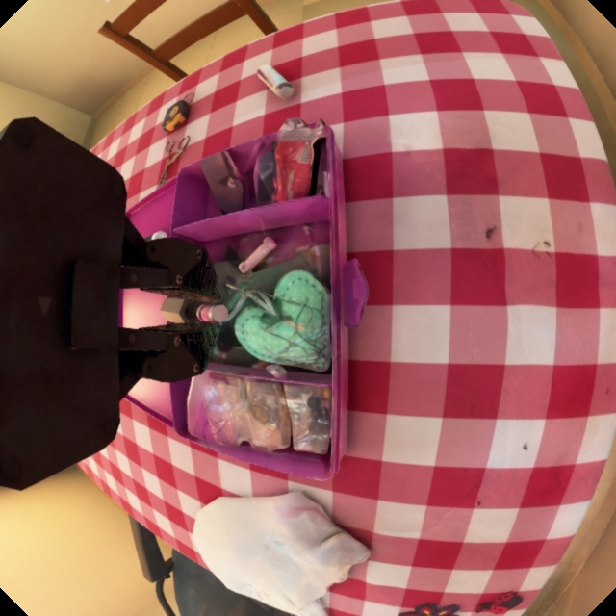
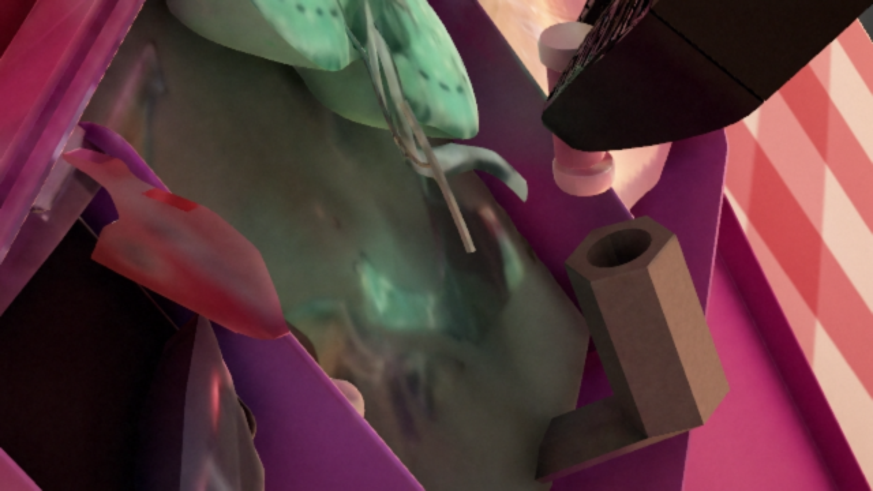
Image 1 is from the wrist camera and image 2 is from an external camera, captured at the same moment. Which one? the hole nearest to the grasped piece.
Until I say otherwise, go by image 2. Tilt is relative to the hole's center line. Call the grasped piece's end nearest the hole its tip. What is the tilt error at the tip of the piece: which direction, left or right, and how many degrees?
Left, 15°

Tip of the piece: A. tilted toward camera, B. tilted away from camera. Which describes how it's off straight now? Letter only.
B

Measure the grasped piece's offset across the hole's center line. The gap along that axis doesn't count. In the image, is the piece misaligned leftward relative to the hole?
Yes

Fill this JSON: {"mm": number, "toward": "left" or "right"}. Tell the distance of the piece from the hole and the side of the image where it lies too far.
{"mm": 2, "toward": "left"}
